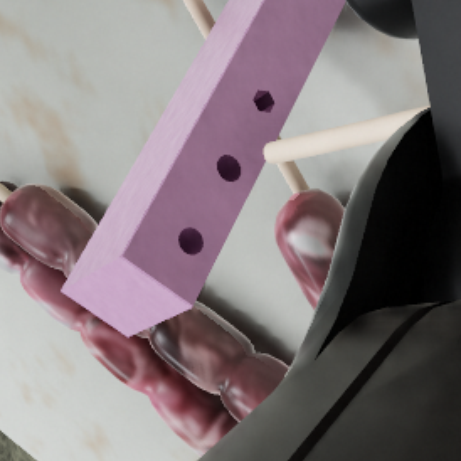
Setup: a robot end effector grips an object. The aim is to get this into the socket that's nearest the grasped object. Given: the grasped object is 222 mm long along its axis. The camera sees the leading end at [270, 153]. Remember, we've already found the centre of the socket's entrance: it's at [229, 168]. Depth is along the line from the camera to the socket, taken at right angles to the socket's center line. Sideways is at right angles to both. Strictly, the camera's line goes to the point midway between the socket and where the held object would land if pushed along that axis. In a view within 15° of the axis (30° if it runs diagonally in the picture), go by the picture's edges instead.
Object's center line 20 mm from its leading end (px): [339, 136]
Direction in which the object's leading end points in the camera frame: [-0.65, 0.23, 0.73]
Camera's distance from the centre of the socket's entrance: 27.2 cm
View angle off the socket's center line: 35°
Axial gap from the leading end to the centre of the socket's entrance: 15.1 mm
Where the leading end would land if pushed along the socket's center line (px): [231, 176]
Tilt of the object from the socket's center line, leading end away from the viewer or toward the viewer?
Toward
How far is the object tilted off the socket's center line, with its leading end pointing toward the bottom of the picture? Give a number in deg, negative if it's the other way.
-10
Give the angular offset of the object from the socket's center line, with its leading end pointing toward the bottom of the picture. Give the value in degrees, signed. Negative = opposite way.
-10
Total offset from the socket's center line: 1.7 mm
